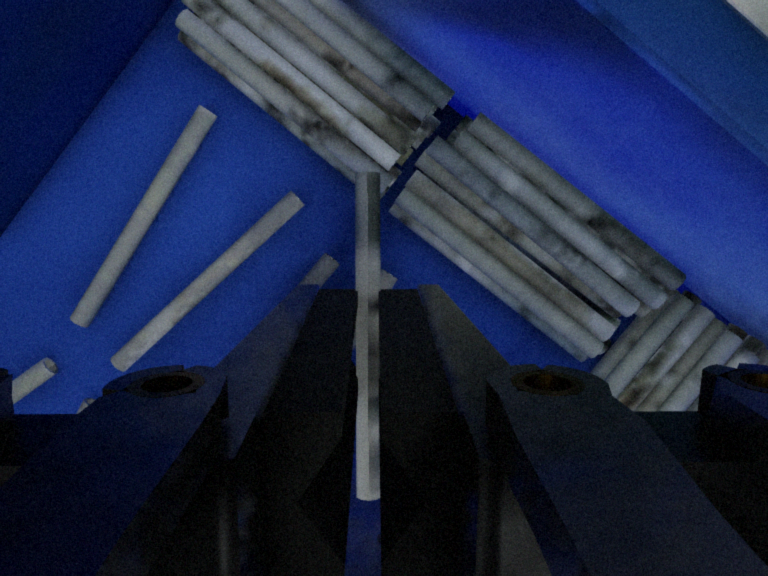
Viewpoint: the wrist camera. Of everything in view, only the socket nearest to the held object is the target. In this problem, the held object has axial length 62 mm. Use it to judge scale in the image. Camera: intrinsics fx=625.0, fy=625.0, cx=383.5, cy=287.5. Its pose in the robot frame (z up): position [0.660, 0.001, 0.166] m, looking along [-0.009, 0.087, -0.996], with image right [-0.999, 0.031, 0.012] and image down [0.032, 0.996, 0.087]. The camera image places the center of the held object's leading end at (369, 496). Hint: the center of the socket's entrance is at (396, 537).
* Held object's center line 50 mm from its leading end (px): (367, 236)
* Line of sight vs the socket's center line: 63°
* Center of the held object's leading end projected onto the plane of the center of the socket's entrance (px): (370, 527)
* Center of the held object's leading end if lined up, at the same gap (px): (395, 504)
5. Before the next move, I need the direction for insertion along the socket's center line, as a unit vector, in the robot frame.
[0.00, 1.00, 0.00]
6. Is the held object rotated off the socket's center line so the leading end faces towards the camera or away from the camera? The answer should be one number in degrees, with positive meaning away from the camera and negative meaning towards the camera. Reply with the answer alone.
-4
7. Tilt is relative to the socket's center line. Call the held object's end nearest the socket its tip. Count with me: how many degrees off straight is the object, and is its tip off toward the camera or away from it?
4 degrees, toward the camera.
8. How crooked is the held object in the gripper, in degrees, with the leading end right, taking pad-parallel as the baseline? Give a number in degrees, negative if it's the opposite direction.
0
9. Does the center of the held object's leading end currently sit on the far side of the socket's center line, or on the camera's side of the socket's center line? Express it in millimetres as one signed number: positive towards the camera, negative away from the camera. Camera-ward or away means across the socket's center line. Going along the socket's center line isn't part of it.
-4.4
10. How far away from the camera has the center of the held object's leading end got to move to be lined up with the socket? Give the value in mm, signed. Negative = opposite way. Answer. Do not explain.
-4.4
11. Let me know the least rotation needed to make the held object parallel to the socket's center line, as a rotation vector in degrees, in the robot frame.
[-4, 0, 1]
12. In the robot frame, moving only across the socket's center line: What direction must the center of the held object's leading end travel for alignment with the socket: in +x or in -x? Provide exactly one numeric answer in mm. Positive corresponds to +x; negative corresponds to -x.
-4.9
